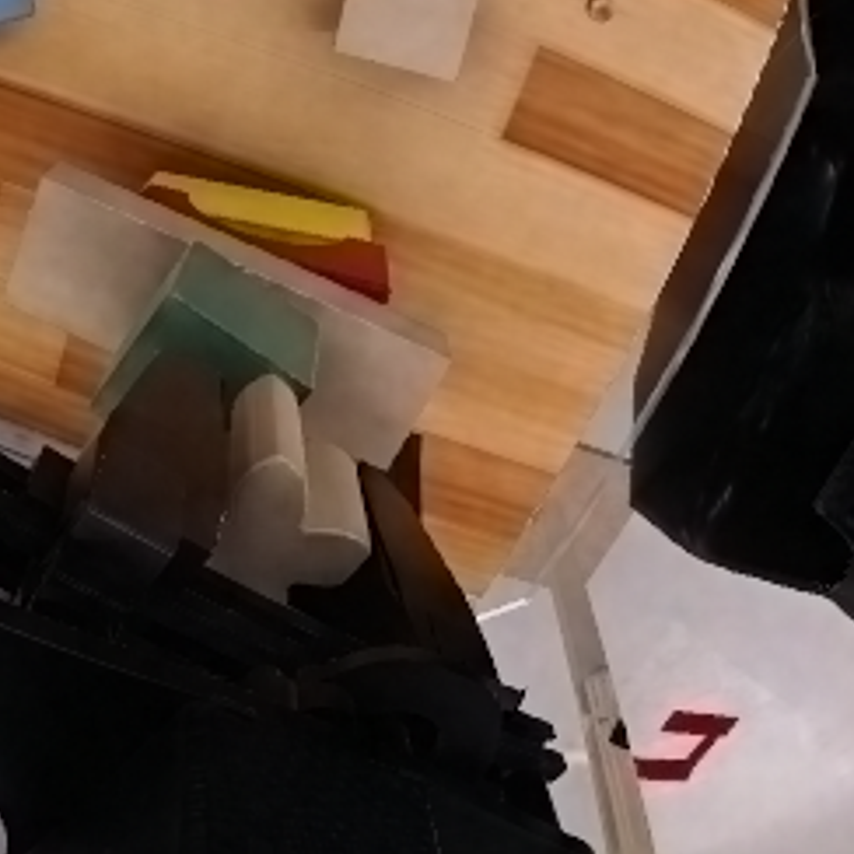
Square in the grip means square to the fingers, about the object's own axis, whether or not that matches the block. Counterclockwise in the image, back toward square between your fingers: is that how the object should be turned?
Yes
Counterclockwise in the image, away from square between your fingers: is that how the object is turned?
No
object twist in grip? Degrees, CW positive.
+19°
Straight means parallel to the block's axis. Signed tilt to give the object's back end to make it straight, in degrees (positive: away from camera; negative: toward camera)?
+2°
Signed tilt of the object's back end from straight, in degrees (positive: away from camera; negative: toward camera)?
-2°
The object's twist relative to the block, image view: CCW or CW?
CW
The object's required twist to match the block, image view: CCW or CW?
CCW
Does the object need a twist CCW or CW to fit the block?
It needs a 19° twist CCW.
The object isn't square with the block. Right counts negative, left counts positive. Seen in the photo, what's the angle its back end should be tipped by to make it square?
7°
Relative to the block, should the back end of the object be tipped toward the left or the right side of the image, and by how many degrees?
Toward the left side, 7 degrees
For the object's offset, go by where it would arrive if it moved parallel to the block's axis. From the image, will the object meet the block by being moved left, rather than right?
Yes
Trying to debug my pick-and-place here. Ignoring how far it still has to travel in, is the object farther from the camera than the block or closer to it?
Farther
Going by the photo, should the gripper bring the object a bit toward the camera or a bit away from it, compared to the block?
A bit toward the camera, 1.7 mm.
